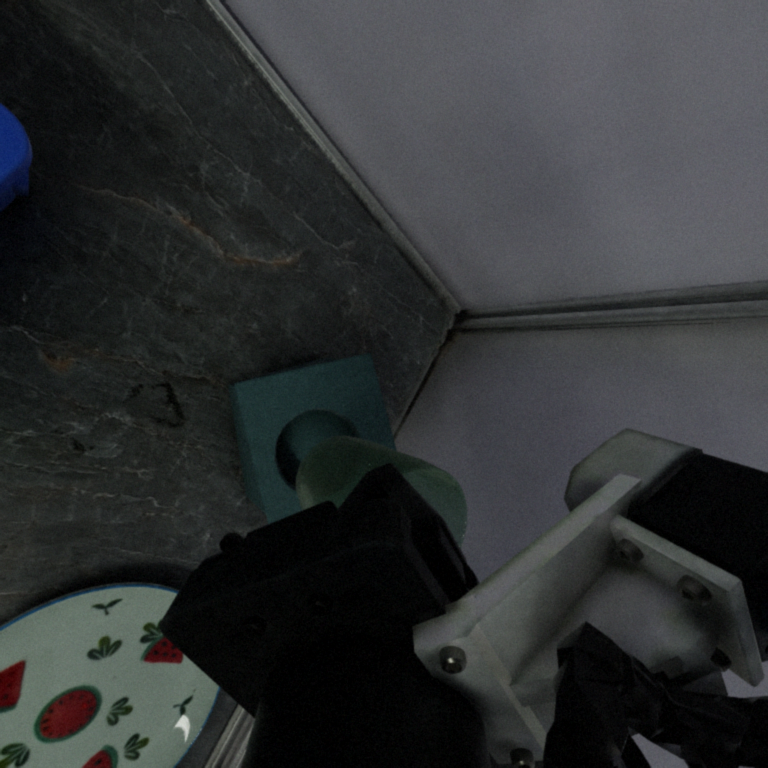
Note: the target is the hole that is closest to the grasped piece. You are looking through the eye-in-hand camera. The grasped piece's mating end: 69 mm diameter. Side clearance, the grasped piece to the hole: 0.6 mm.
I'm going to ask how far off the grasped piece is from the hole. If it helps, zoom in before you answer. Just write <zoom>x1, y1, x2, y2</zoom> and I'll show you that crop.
<zoom>220, 400, 430, 610</zoom>
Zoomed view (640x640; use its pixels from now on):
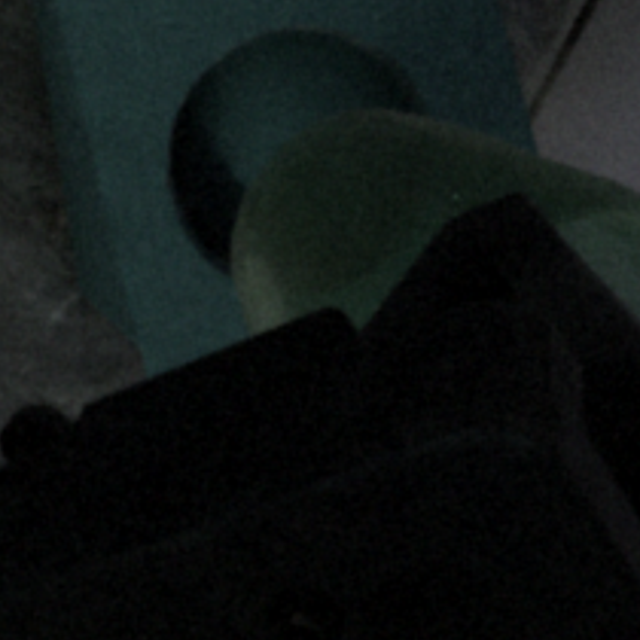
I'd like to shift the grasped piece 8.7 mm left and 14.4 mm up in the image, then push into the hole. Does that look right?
No. Tilt the grasped piece's tail end 19° left and 17° up in the image, pivoting on its leading end. Then make that move, and slide it straight in.
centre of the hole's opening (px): [305, 159]
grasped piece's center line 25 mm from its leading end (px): [398, 271]
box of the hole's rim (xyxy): [166, 24, 434, 295]
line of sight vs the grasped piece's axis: 35°
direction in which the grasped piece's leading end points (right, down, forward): [-0.53, -0.19, 0.83]
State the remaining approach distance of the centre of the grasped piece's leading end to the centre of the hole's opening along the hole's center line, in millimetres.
Hard to tell when looking along the axis: probably 18 to 51 mm. A look from the side would help.
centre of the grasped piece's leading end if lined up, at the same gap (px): [314, 166]
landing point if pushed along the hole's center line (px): [337, 213]
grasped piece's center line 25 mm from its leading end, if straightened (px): [362, 240]
